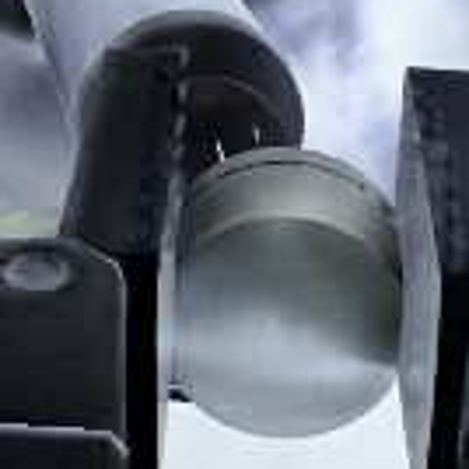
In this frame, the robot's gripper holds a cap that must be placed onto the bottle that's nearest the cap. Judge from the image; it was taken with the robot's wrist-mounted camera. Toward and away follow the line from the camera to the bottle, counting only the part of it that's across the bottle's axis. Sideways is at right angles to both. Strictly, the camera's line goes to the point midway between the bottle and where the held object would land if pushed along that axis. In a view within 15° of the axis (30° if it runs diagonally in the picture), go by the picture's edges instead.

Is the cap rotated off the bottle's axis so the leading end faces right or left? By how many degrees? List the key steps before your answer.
Leading end at (282, 256)
10 mm back along its center line: (283, 311)
If it were straight, that would be at (311, 309)
The difference has a component of 26.2 px left
At about 11.97 px/mm, that's 26.2 / 11.97 = 2.2 mm
Its rear end leans asin(2.2 / 10) = 13° that way, so its leading end points right
Answer: right, 13°

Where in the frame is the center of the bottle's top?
(213, 167)

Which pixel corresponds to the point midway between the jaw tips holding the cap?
(287, 162)

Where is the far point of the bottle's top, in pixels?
(247, 230)

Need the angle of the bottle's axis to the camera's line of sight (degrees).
26°

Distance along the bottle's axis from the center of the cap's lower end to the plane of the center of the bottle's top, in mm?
21.3 mm

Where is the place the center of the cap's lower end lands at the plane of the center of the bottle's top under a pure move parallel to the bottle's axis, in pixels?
(230, 162)

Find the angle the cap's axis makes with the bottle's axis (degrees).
14°
